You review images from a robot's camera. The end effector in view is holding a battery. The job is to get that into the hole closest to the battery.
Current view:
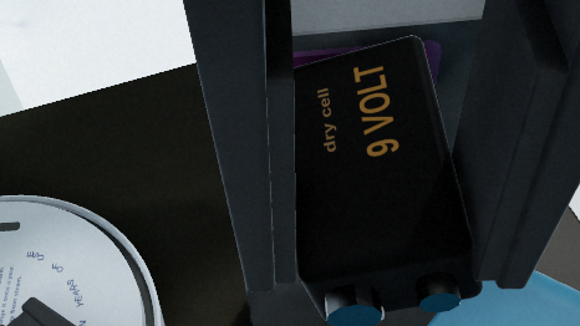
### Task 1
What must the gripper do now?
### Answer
Roll the battery 15° clockwise, as seen from its tail end. Shift the battery 0.8 mm left and 2.3 mm away from the camera. Then push it straight in.

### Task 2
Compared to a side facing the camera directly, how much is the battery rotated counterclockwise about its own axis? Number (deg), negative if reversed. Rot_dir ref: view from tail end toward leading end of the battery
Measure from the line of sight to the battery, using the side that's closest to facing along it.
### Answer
6

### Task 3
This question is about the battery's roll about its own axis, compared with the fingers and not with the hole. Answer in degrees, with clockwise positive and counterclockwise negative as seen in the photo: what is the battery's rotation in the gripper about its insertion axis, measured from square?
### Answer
-16°

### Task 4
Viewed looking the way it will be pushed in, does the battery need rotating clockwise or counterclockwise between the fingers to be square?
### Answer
clockwise

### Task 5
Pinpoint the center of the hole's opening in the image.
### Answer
[354, 86]

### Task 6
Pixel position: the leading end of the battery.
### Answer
[357, 79]

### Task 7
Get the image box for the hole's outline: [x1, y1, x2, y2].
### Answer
[281, 45, 431, 123]

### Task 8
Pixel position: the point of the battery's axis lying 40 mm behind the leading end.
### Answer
[388, 264]

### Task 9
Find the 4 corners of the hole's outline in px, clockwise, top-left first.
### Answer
[281, 58], [431, 45], [421, 112], [285, 123]

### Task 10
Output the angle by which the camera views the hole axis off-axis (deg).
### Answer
46°

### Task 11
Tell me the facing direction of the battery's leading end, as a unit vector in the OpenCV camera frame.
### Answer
[0.00, -0.79, 0.62]

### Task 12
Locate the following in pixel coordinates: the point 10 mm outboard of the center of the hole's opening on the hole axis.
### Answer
[361, 126]

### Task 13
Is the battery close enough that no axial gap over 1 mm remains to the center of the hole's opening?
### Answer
Yes

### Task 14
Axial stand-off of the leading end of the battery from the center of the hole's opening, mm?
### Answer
0.6 mm

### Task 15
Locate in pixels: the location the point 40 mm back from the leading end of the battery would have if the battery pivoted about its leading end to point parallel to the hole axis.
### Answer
[389, 264]

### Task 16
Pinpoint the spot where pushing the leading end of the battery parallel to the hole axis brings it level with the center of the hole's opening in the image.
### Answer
[357, 77]
